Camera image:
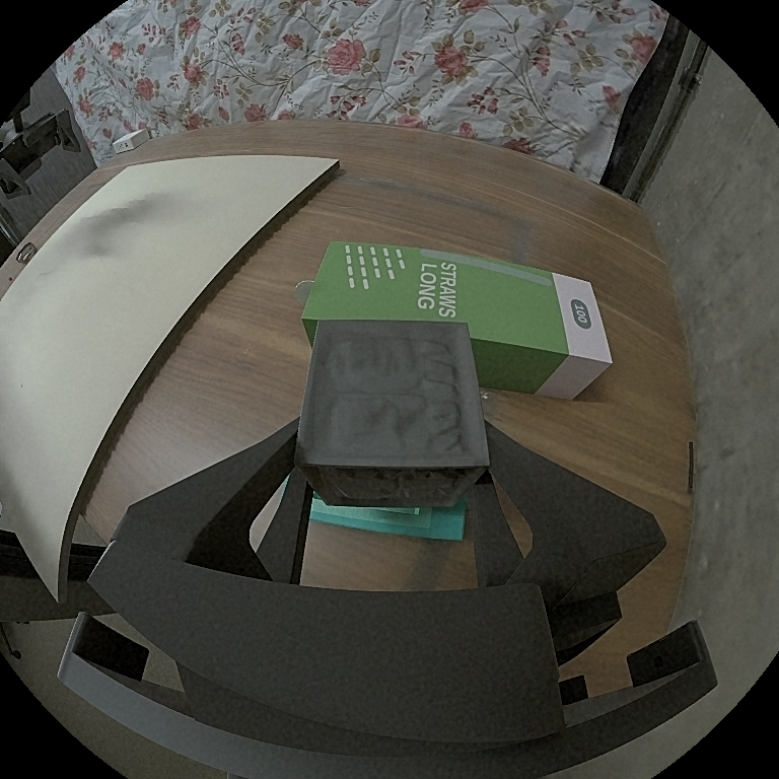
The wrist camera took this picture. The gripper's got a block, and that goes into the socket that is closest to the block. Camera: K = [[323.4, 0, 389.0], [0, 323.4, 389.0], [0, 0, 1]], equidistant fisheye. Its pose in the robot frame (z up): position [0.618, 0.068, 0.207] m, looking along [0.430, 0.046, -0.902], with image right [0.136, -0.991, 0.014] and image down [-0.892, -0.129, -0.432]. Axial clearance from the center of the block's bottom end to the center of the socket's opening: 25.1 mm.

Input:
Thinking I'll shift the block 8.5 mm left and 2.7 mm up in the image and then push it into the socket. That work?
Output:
No. Tilt the block's upper end 7° down in the image, pivoting on its leading end. Turn it 7° clockwise, as seen from its upper end. Then make that move, and push it straight in.
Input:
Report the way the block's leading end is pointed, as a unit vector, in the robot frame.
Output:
[-0.12, -0.02, -0.99]
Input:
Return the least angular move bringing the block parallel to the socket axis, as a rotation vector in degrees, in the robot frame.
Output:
[1, -7, 0]
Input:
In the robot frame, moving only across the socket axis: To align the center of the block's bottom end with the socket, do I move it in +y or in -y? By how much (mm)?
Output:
8.8 mm +y
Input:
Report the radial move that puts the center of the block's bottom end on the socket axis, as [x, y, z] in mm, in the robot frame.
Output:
[1.5, 8.8, 0.0]
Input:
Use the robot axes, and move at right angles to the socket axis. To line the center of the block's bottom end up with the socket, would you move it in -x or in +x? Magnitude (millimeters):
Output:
1.5 mm +x
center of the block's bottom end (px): (390, 449)
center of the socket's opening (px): (373, 456)
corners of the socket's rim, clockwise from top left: (332, 402), (429, 415), (418, 514), (312, 498)
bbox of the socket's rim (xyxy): [312, 402, 429, 514]
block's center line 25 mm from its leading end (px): (391, 424)
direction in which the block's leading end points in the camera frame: [-0.01, 0.54, 0.84]
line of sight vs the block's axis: 22°
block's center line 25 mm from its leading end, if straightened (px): (391, 432)
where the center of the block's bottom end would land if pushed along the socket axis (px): (389, 461)
